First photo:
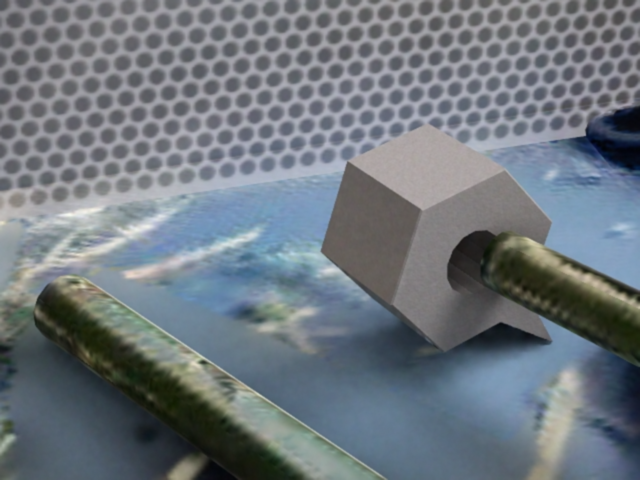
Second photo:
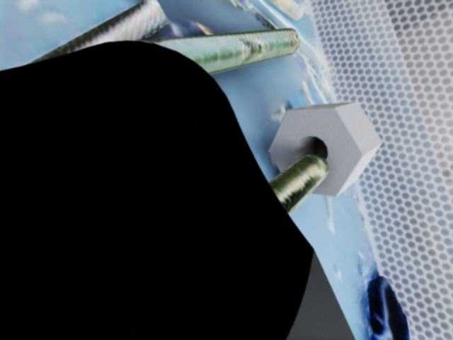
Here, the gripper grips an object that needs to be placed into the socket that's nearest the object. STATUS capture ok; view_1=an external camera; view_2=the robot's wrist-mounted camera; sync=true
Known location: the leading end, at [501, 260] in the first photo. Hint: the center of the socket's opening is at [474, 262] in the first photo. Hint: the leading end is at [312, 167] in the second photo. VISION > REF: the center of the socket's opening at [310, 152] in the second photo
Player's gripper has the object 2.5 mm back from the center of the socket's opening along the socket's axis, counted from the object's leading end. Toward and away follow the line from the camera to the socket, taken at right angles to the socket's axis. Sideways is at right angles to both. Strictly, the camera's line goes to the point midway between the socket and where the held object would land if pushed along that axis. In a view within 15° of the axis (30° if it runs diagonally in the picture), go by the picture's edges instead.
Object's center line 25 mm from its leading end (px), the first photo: [546, 282]
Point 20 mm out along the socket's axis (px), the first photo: [505, 283]
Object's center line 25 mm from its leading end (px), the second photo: [300, 178]
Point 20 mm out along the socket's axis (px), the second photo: [299, 158]
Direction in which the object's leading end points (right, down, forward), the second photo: [0.58, -0.33, 0.75]
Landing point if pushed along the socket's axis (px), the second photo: [314, 166]
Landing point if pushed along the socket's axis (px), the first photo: [497, 258]
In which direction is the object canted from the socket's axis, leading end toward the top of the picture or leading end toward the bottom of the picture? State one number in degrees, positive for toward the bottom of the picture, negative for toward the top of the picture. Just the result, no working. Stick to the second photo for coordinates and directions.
-6
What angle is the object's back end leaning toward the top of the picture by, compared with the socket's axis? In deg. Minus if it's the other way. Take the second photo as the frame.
-6
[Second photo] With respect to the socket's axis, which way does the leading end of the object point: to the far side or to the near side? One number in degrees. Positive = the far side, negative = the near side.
1
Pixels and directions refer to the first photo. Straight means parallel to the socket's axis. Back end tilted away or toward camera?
away
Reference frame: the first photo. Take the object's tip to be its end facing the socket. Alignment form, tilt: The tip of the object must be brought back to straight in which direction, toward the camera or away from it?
The tip must be brought back 3° away from the camera.
